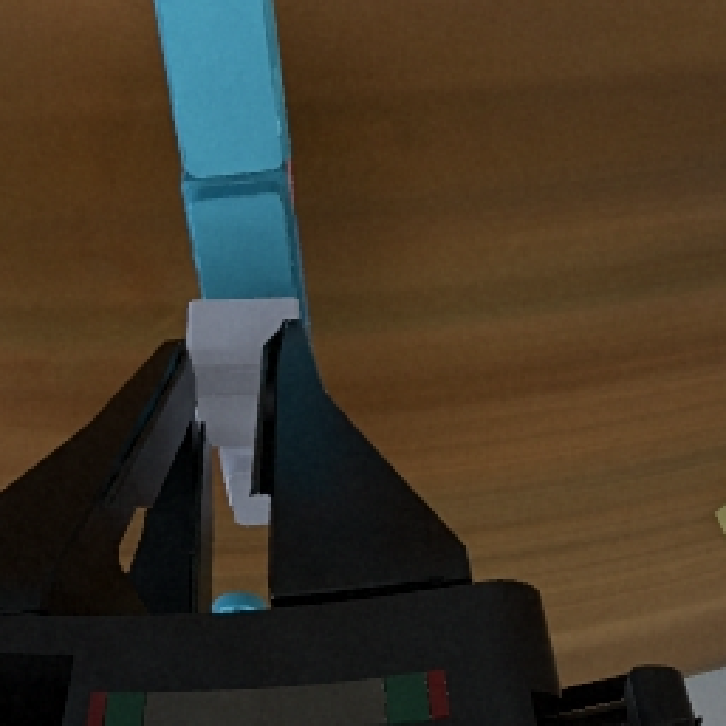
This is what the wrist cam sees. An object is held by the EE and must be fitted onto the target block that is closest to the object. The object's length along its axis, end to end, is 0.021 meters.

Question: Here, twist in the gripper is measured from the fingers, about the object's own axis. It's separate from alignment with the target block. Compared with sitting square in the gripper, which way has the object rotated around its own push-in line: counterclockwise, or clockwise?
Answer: It has rotated clockwise, by 9.2 degrees.
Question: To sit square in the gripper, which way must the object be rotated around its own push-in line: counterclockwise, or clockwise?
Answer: It must be rotated counterclockwise, by 9.2 degrees.
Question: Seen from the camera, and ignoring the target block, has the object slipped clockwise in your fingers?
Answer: Yes
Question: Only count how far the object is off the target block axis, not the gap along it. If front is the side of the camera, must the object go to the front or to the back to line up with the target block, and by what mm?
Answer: To the front, 7.9 mm.
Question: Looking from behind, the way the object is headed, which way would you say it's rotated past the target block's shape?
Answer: Clockwise.
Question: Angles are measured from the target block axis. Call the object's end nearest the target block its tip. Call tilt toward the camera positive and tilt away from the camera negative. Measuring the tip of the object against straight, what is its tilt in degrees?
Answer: +12.4°
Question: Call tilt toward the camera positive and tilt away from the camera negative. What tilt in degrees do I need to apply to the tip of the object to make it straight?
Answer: -12.4°
